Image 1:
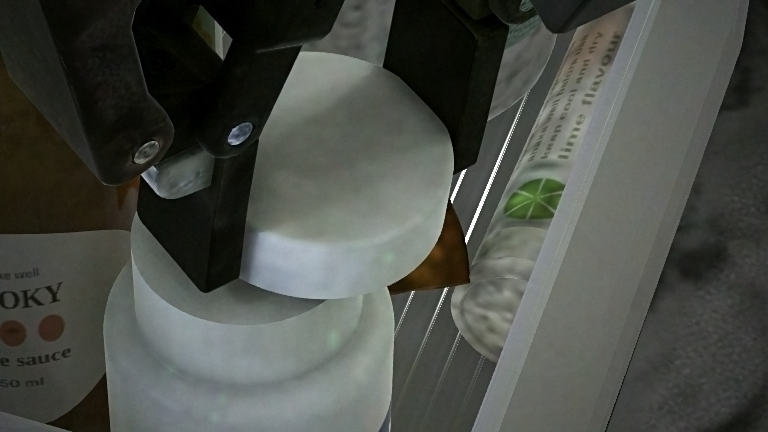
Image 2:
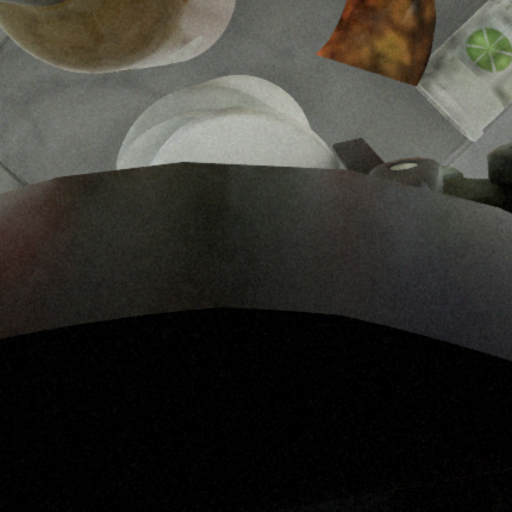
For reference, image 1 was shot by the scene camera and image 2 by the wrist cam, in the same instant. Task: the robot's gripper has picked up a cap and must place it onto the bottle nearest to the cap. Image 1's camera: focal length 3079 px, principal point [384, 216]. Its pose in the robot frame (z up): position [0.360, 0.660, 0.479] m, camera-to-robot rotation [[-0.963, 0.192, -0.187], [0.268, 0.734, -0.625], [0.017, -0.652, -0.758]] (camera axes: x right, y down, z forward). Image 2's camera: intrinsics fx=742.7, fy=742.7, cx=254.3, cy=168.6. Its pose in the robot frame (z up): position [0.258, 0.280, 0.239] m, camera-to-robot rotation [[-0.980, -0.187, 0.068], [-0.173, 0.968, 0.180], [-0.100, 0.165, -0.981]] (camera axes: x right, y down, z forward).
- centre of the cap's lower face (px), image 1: [311, 197]
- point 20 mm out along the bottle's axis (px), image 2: [177, 222]
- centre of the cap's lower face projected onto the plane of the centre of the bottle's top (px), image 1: [311, 212]

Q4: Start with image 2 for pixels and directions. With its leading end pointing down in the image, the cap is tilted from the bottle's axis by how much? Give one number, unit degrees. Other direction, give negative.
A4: -1
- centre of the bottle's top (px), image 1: [246, 233]
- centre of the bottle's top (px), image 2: [194, 202]
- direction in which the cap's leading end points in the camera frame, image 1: [-0.12, 0.67, 0.74]
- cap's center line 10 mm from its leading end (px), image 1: [317, 159]
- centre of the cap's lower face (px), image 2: [245, 207]
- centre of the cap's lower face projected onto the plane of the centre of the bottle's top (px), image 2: [246, 204]
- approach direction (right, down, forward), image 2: [0.10, -0.16, 0.98]
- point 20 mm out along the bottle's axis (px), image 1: [244, 157]

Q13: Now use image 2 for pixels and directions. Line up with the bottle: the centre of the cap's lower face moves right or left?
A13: left

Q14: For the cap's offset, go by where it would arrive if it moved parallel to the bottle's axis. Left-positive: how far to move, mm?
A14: 12.3 mm
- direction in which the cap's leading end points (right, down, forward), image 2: [0.00, -0.19, 0.98]

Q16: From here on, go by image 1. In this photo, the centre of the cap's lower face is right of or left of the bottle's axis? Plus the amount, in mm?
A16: 11.3 mm right

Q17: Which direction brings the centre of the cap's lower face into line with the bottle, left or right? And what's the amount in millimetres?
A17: 11.3 mm left
